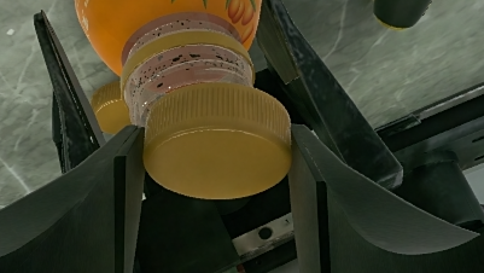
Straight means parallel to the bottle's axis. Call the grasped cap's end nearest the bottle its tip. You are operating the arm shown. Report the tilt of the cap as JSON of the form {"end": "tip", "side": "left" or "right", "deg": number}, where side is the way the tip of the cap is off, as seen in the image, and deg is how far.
{"end": "tip", "side": "right", "deg": 11.9}
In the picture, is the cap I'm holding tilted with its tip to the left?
No
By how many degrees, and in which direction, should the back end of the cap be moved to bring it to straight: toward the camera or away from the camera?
2.2°, away from the camera
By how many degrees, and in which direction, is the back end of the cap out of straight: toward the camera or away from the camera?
2.2°, toward the camera
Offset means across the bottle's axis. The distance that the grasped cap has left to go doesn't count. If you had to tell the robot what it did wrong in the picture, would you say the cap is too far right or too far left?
I'd say it's too far right.
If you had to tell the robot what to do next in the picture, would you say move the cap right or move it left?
I'd say move it left.
